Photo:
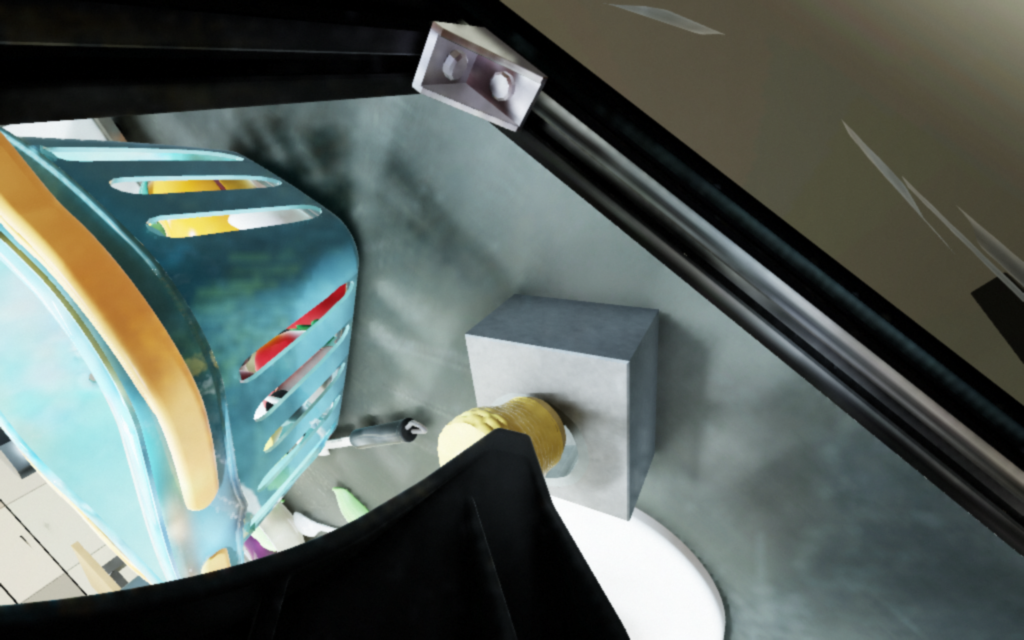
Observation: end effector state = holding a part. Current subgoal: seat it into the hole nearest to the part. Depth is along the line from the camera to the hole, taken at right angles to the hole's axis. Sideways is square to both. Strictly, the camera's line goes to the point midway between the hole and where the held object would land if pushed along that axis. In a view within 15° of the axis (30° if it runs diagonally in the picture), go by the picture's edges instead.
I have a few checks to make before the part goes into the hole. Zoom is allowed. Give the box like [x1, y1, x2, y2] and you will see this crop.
[430, 340, 640, 550]
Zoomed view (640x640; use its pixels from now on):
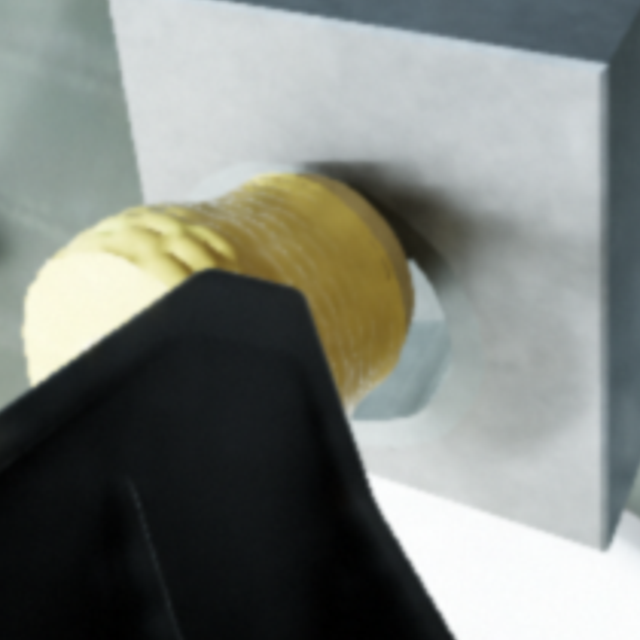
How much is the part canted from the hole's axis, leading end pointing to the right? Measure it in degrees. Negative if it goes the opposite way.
13
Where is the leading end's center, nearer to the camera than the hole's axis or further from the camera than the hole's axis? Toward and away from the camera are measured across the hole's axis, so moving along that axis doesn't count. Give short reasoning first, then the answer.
Leading end at [333, 264], hole at [319, 309]
Gap along the axis ≈ 4.0 mm
Pushed straight in, it lands at [347, 245]
Its miss has a component of 67.7 px nearer to the camera
Scale that way ≈ 5.2 px/mm
Offset = 67.7 / 5.2 = 13.0 mm
Answer: nearer
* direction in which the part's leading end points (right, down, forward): [0.64, -0.28, 0.71]
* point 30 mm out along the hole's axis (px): [205, 470]
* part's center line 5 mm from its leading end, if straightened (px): [315, 288]
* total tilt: 13 degrees
